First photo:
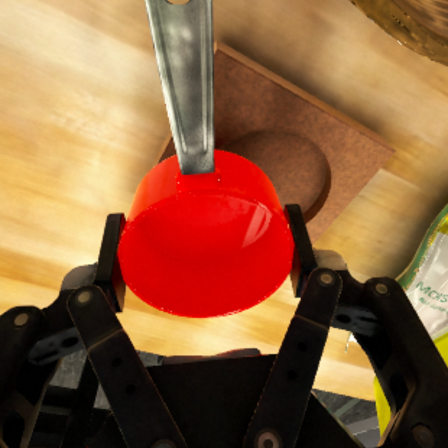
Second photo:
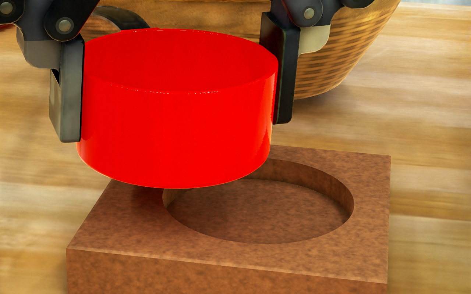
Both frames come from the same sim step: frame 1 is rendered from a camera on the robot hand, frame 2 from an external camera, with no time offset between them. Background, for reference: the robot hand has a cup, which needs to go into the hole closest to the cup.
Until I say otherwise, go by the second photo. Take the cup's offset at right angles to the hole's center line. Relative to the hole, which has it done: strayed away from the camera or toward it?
toward

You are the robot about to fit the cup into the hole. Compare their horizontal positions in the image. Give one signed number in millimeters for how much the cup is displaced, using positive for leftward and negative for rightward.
+32.3 mm
